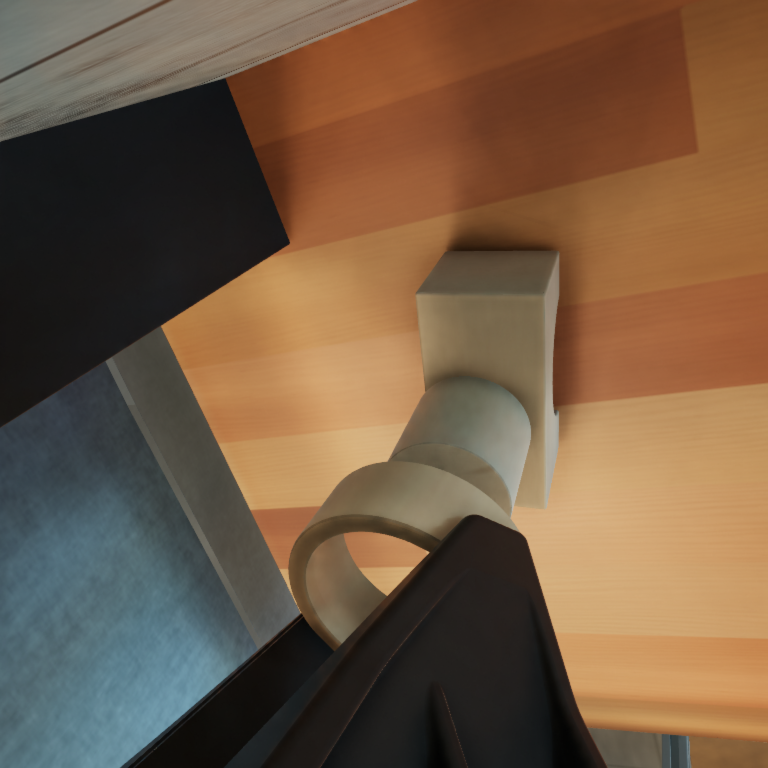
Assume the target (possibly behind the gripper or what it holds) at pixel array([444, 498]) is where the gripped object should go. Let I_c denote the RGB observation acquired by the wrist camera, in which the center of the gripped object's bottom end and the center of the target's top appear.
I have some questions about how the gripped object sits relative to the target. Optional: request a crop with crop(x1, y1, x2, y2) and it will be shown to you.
crop(220, 320, 580, 680)
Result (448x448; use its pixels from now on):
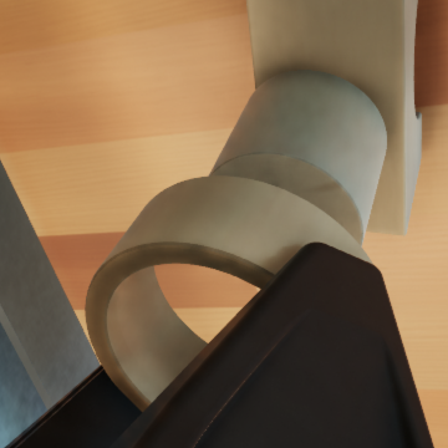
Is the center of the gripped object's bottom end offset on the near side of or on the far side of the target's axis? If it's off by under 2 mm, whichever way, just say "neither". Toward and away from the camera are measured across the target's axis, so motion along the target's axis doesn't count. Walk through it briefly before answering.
Leading end at [254, 287], target at [279, 222]
Gap along the axis ≈ 21.6 mm
Pushed straight on, it lands at [288, 198]
Its miss has a component of 25.4 px to the near side
Scale that way ≈ 4.46 px/mm
Offset = 25.4 / 4.46 = 5.7 mm
Answer: Near side
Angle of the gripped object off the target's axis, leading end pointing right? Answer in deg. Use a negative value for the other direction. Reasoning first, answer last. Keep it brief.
Leading end at [254, 287]
10 mm back along its center line: [229, 335]
If it were straight, that would be at [235, 337]
The difference has a component of 5.8 px left
At about 7.31 px/mm, that's 5.8 / 7.31 = 0.8 mm
Its tail end leans asin(0.8 / 10) = 5° that way, so its leading end points right
Answer: 5
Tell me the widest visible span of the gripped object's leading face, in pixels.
277 px
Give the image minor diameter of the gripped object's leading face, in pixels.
188 px
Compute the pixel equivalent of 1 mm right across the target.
5.9
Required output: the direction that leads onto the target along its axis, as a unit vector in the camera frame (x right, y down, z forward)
[0.31, -0.50, 0.81]
